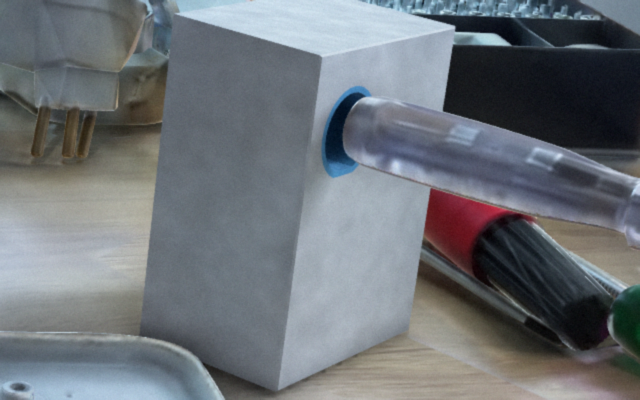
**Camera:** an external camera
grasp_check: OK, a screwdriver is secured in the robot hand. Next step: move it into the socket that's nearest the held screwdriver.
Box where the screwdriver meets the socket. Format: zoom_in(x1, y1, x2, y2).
zoom_in(250, 0, 630, 380)
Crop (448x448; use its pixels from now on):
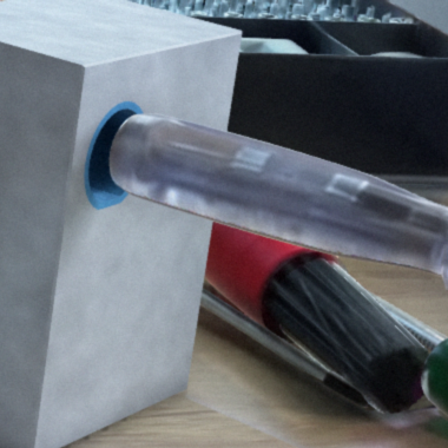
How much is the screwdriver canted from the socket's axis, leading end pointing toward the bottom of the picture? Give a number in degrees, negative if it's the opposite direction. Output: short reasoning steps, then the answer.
Leading end at (124, 148)
50 mm back along its center line: (346, 214)
If it were straight, that would be at (348, 216)
The difference has a component of 1.7 px toward the top of the picture
At about 5.39 px/mm, that's 1.7 / 5.39 = 0.3 mm
Its rear end leans asin(0.3 / 50) = 0° that way
Answer: 0
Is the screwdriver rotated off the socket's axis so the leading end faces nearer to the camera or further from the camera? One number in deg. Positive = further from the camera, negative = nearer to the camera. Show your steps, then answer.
Leading end at (124, 148)
50 mm back along its center line: (346, 214)
If it were straight, that would be at (348, 216)
The difference has a component of 1.8 px nearer to the camera
At about 2.18 px/mm, that's 1.8 / 2.18 = 0.8 mm
Its rear end leans asin(0.8 / 50) = 1° that way, so its leading end points further from the camera
Answer: +1
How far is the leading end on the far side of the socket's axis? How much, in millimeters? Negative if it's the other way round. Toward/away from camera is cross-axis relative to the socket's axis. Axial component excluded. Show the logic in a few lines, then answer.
Leading end at (124, 148), socket at (116, 156)
Gap along the axis ≈ 3.5 mm
Pushed straight in, it lands at (109, 144)
Its miss has a component of 9.6 px nearer to the camera
Scale that way ≈ 2.52 px/mm
Offset = 9.6 / 2.52 = 3.8 mm
Answer: -3.8
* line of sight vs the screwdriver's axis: 59°
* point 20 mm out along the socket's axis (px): (201, 182)
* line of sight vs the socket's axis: 60°
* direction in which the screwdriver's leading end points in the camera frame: [-0.81, -0.26, 0.52]
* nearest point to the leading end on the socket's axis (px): (130, 160)
